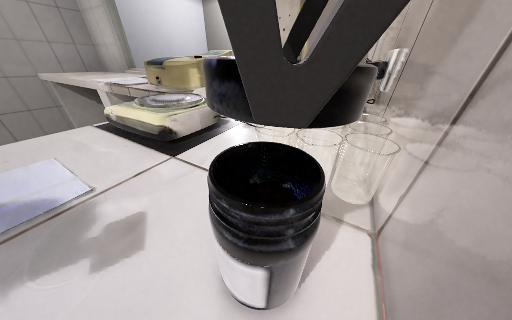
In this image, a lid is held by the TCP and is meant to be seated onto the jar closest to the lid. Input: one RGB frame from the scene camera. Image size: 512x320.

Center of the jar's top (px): (266, 164)
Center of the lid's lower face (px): (280, 103)
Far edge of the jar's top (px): (268, 140)
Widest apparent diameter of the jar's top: 118 px
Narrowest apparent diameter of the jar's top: 66 px
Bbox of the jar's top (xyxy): [208, 140, 325, 208]
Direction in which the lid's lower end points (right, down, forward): [-0.04, 0.86, 0.52]
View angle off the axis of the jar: 57 deg
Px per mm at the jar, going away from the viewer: 1.1
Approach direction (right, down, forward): [-0.02, 0.85, 0.52]
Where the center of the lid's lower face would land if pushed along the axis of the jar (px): (275, 157)
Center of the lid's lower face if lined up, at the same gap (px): (269, 107)
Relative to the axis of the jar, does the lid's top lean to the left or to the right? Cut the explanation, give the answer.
Right
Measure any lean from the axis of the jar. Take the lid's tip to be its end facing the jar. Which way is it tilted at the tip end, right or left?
left
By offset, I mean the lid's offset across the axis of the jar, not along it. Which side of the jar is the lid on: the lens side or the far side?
the far side
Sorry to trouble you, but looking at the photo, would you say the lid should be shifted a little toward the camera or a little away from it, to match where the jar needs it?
toward
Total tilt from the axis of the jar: 2 deg
